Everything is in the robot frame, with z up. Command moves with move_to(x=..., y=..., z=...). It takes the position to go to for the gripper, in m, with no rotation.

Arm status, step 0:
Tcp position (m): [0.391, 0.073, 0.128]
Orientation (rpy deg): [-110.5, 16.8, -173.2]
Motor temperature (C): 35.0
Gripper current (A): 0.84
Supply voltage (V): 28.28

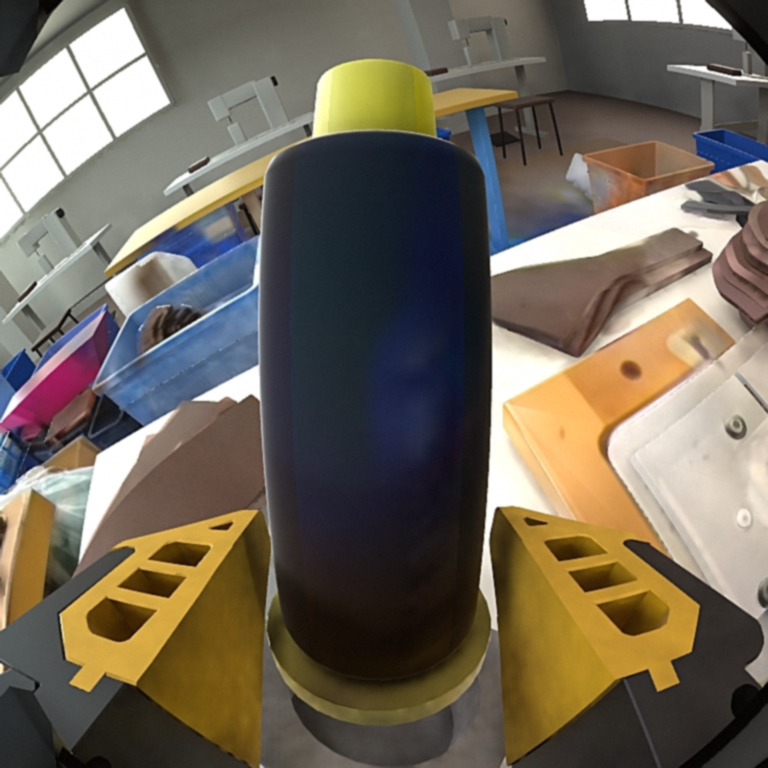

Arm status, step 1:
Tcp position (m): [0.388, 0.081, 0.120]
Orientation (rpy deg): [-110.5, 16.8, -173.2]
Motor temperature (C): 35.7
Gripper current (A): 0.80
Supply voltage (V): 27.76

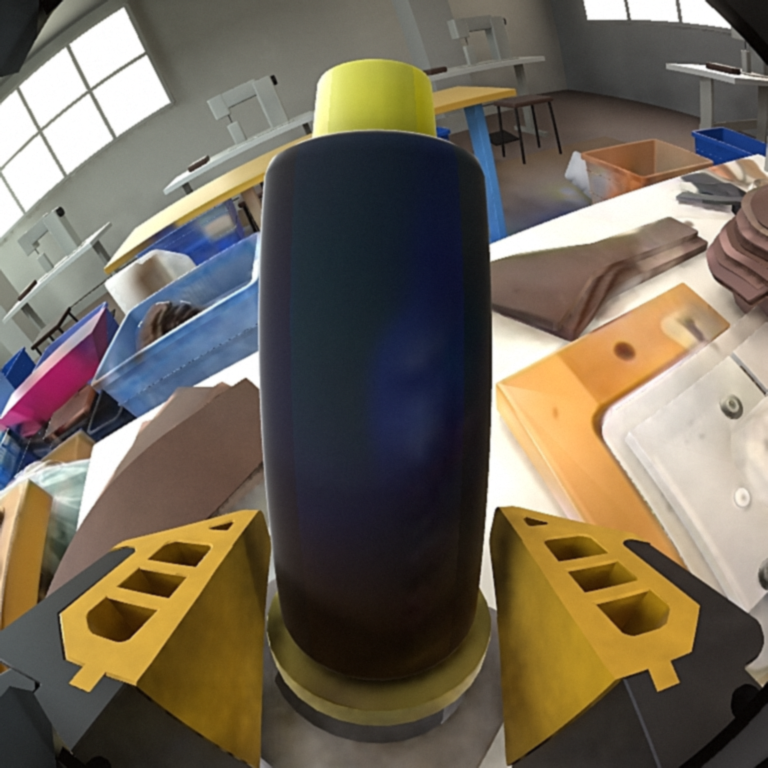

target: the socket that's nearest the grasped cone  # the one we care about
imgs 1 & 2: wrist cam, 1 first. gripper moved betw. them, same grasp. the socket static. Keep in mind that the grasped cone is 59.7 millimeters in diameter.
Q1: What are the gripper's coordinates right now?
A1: [0.388, 0.081, 0.120]
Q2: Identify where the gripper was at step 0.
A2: [0.391, 0.073, 0.128]
